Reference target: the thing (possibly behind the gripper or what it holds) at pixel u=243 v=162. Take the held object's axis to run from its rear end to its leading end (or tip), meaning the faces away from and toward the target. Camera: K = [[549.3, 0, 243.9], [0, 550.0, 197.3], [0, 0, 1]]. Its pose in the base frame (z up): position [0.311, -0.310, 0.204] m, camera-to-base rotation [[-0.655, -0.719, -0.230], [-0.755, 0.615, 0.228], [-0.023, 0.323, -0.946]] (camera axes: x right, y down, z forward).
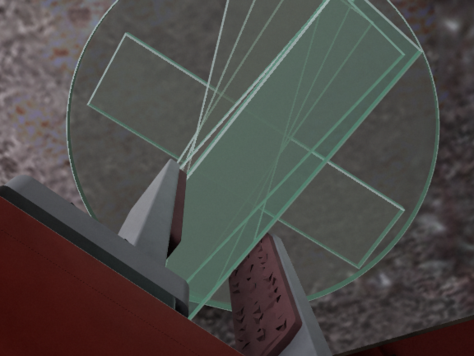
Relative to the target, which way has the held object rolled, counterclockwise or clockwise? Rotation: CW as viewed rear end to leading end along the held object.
counterclockwise
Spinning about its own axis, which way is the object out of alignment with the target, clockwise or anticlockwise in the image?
It's out anticlockwise.
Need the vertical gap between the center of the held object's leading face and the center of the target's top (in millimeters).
21 mm
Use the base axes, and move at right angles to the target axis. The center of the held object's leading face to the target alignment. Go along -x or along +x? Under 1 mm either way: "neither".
neither
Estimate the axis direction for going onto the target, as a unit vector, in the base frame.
[0.00, 0.00, -1.00]
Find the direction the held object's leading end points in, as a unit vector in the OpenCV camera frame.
[-0.05, -0.33, 0.94]
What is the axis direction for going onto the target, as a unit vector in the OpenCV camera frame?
[0.02, -0.32, 0.95]
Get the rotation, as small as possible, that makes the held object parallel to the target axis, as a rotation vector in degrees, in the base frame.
[-3, 3, 0]
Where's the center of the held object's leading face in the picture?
(242, 181)
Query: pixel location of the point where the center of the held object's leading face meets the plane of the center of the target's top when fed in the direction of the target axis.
(244, 163)
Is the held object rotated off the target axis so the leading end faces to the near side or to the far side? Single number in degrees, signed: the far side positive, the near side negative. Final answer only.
0
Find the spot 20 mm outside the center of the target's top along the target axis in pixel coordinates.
(241, 180)
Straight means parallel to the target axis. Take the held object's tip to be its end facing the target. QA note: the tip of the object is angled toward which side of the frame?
Left
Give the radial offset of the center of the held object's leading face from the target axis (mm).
0 mm
